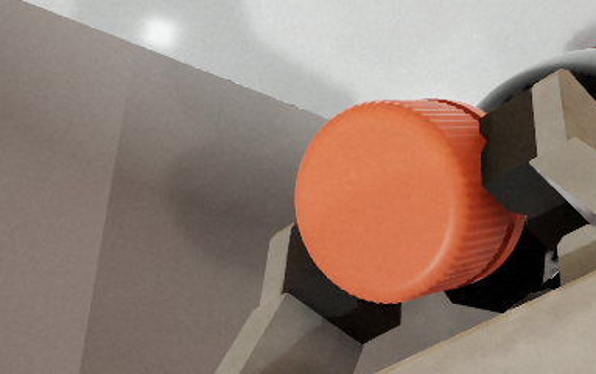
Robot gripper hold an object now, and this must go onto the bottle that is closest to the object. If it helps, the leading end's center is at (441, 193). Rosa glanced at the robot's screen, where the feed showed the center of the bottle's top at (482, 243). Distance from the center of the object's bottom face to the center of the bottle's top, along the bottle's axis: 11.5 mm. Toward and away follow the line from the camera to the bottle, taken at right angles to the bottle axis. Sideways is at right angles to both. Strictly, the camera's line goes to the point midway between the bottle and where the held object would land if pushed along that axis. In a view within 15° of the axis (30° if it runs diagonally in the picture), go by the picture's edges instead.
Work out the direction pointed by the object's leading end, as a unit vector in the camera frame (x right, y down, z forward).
[0.46, -0.06, 0.89]

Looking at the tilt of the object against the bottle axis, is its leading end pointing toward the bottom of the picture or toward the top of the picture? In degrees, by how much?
Down, 6°

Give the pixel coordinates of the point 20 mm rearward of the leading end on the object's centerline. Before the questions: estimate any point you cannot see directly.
(378, 202)

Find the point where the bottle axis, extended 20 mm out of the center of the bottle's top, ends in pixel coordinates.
(432, 270)

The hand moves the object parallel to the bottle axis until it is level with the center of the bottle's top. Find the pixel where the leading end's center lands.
(470, 182)
